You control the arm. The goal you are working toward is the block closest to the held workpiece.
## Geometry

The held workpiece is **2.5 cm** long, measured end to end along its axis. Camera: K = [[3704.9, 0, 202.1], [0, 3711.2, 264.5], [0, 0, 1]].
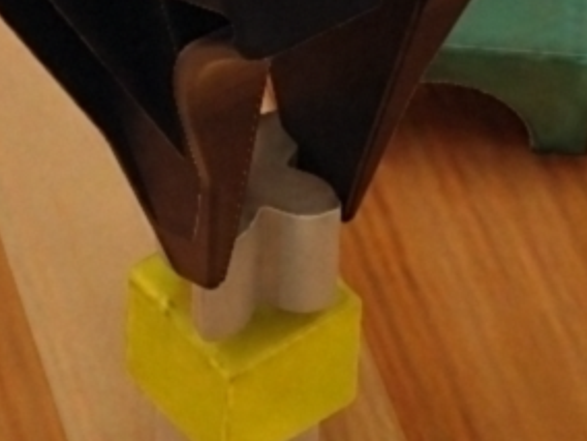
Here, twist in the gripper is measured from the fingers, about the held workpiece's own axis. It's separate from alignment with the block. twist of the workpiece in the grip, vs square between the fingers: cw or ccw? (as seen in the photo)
cw
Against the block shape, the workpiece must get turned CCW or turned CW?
CCW
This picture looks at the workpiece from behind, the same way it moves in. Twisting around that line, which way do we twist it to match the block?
Counterclockwise.
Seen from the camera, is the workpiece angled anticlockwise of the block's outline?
No
